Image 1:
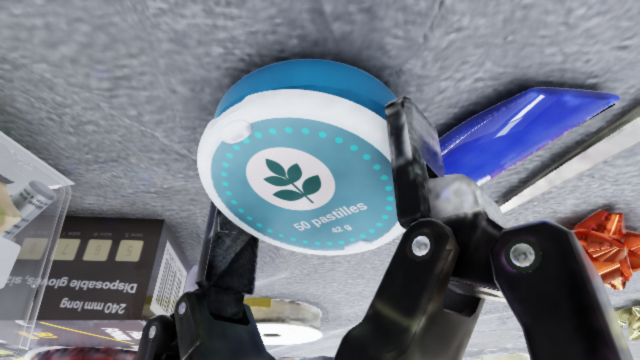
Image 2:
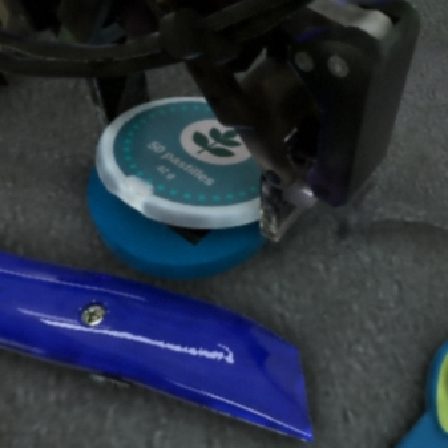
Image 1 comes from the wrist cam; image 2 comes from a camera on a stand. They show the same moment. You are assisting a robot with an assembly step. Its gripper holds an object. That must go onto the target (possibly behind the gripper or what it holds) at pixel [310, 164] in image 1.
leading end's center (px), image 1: (308, 184)
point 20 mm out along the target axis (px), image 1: (309, 209)
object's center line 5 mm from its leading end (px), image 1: (305, 195)
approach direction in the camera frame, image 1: [0.00, -0.82, 0.58]
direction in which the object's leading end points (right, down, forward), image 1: [0.17, -0.72, 0.67]
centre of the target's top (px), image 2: (190, 182)
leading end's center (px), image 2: (204, 158)
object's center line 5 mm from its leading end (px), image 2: (205, 149)
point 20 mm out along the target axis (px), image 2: (187, 151)
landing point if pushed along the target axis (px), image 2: (205, 179)
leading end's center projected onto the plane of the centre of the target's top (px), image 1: (308, 154)

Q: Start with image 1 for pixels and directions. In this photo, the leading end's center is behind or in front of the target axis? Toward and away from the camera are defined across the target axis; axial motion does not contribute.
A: in front

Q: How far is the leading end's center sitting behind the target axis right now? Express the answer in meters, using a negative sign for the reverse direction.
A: -0.0061

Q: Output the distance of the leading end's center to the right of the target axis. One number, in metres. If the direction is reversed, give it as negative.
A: -0.0006

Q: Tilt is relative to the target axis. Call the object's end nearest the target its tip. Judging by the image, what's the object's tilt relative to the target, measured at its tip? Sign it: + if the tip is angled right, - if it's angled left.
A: 9.8°

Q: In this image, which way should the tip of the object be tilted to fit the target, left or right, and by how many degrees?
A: Left, 9.8 degrees

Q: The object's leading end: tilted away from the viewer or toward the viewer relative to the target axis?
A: away

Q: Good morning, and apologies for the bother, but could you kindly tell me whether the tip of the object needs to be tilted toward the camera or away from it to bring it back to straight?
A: Toward

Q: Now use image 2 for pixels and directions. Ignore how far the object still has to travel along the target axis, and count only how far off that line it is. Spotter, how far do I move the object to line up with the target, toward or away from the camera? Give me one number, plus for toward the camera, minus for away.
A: +0.9 mm

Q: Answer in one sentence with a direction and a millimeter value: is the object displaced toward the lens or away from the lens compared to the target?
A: It is displaced 0.9 mm away from the lens.

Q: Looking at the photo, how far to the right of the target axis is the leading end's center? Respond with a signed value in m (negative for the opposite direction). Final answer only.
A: 0.0060

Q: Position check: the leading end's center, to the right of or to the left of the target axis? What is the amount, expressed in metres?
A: right, 0.0060 m

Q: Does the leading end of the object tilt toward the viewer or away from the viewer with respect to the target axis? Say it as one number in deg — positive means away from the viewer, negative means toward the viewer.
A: -10.3
